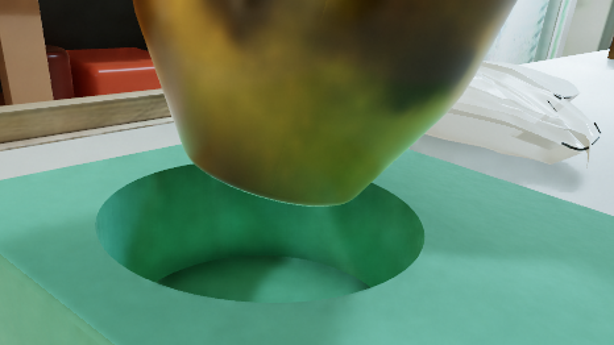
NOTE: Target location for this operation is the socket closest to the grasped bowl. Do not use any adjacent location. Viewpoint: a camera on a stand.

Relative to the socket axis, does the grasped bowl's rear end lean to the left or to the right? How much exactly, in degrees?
12 degrees right
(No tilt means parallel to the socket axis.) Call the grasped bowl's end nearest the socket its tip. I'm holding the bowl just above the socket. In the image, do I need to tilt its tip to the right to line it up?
Yes
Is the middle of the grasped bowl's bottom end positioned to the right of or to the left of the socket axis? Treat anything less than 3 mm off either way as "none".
none
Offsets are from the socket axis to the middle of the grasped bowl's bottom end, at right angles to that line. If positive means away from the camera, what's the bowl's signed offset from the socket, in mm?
+5 mm
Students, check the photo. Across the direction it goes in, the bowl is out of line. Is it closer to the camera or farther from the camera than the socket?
Farther
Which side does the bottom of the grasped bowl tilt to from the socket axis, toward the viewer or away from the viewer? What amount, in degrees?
3 degrees toward
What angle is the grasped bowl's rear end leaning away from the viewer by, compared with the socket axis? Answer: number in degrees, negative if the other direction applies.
3
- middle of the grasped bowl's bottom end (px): (272, 173)
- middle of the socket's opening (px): (270, 213)
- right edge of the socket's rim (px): (420, 220)
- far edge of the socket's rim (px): (272, 160)
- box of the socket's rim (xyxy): [95, 159, 424, 302]
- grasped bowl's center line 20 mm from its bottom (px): (296, 82)
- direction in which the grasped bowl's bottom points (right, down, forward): [-0.31, 0.88, 0.35]
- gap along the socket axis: 7 mm
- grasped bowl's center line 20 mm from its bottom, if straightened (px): (276, 79)
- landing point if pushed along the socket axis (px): (271, 203)
